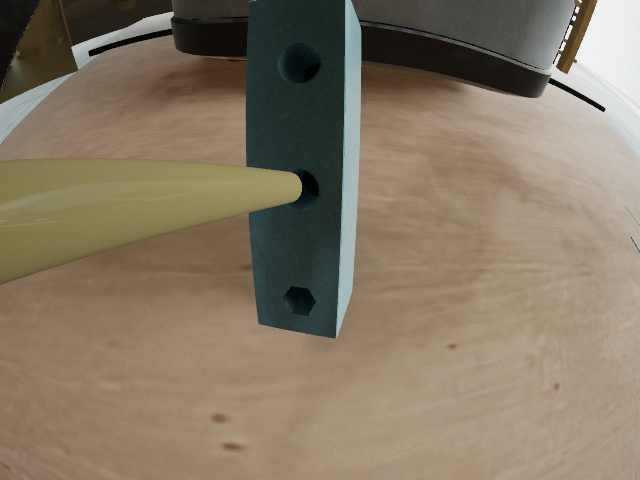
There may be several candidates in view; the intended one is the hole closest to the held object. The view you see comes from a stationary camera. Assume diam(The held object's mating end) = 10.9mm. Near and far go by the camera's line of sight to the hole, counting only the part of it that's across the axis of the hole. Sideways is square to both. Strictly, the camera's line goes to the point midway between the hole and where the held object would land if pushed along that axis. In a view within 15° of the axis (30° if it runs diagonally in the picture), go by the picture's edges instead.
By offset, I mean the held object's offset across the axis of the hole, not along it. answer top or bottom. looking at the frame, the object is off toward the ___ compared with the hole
top
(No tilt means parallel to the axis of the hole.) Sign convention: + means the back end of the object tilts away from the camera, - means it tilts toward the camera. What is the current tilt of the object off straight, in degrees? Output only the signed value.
+7
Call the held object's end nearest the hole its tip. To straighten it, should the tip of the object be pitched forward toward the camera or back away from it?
The tip should be pitched back away from the camera.
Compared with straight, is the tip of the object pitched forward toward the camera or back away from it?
The tip is pitched forward toward the camera.
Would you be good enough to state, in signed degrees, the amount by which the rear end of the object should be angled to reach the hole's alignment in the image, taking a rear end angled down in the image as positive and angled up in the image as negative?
+11°
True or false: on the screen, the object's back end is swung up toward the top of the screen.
True
